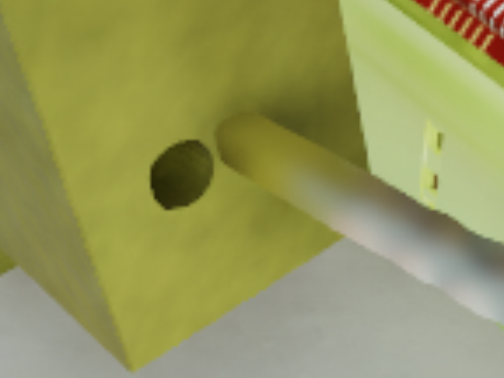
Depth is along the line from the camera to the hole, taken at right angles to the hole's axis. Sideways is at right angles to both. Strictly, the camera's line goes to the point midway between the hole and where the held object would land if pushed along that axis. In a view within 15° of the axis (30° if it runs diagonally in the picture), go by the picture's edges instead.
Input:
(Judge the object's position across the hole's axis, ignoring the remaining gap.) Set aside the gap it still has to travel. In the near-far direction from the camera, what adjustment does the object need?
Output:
Move it nearer the camera.
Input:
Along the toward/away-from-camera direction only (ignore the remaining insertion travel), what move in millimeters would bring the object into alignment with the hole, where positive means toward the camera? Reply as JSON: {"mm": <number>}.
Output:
{"mm": 2.0}
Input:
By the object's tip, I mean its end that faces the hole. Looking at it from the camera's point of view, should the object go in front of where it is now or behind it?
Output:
front
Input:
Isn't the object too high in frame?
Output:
Yes
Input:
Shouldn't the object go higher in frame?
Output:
No
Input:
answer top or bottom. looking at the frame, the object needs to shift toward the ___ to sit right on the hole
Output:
bottom
